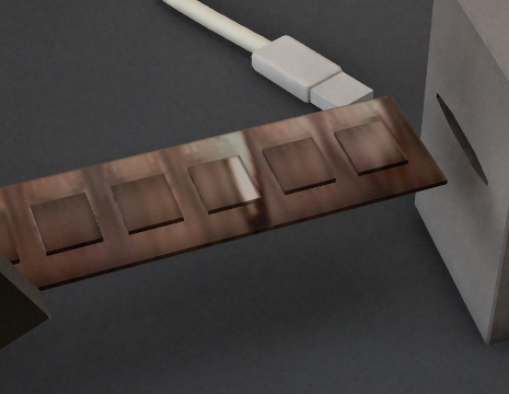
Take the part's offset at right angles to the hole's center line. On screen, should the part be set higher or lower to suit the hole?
lower

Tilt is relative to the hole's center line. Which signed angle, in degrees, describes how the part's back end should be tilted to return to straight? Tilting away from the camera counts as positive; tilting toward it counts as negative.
+4°

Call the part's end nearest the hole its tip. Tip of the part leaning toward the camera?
No

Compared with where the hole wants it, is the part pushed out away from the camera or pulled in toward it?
Pulled in

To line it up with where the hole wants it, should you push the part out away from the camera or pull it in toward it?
Push out

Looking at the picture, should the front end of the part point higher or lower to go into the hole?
lower

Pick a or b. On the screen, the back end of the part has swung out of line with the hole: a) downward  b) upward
a

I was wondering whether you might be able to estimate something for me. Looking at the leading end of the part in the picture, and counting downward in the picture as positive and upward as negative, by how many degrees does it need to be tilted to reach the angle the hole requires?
+2°
